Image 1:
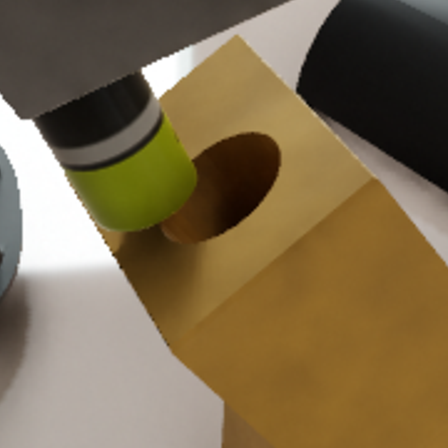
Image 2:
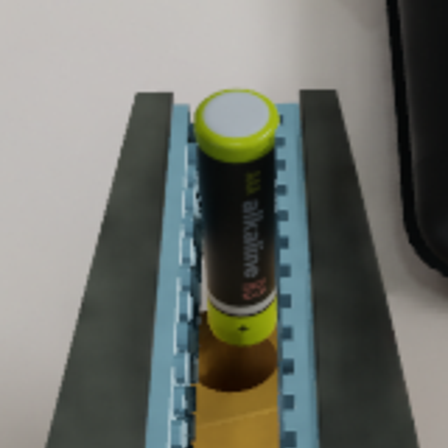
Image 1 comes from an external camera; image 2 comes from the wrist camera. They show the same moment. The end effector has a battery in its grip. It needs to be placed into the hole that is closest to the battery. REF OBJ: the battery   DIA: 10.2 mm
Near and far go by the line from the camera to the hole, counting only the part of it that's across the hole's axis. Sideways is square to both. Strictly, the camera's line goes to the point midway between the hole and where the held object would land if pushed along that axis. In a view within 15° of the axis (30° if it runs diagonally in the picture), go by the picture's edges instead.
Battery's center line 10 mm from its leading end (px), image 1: (103,123)
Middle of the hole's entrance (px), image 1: (219,186)
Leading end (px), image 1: (152,205)
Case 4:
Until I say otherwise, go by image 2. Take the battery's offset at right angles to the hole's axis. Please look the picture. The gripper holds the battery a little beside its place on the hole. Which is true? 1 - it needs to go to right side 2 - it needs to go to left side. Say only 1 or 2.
2
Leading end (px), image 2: (242,323)
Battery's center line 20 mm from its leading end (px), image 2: (240,240)
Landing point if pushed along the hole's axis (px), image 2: (242,328)
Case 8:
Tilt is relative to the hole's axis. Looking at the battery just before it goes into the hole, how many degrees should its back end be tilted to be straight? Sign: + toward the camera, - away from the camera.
-12°
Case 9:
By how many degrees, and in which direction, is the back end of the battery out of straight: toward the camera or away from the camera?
12°, toward the camera
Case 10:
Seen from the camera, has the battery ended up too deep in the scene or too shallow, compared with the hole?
Too deep
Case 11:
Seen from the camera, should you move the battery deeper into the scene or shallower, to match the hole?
Shallower
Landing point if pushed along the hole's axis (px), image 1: (158,212)
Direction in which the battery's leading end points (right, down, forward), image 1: [0.23, 0.69, 0.69]
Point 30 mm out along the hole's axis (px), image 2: (222,196)
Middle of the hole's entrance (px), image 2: (233,359)
